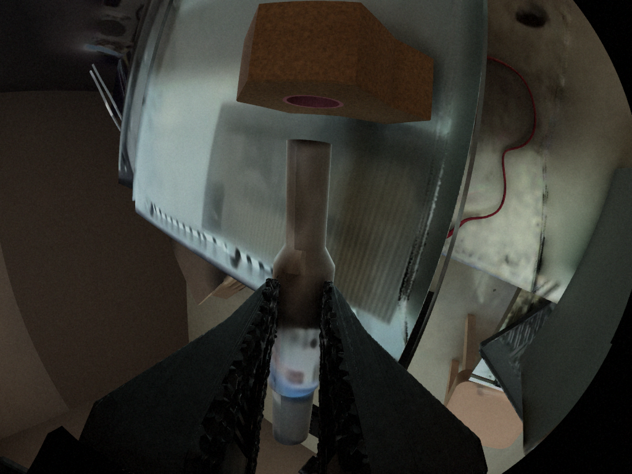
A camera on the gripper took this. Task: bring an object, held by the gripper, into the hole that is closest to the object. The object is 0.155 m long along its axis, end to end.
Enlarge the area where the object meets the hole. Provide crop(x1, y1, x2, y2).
crop(190, 50, 430, 290)
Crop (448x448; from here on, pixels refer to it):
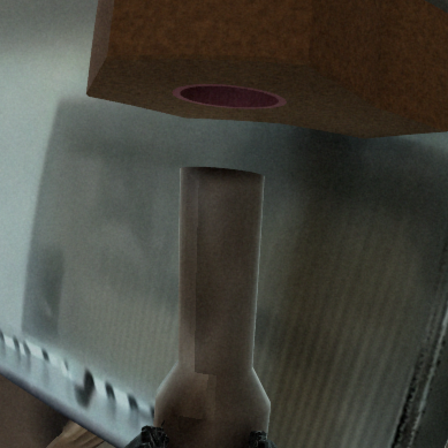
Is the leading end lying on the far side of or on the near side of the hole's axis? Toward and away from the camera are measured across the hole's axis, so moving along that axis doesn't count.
near side
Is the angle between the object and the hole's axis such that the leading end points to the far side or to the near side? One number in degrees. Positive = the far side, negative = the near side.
3
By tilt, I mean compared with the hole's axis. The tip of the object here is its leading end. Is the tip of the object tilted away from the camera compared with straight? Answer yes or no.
yes
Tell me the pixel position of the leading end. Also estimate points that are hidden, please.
(222, 170)
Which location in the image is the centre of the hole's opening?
(229, 97)
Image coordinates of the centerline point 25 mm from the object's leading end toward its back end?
(211, 294)
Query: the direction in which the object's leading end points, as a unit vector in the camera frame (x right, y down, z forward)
[0.09, -0.97, -0.22]
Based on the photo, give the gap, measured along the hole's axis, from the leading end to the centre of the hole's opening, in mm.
15.5
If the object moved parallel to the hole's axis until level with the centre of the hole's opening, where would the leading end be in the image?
(229, 95)
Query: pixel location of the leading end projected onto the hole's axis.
(222, 171)
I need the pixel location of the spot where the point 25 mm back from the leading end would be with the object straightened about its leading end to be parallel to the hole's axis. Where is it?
(212, 293)
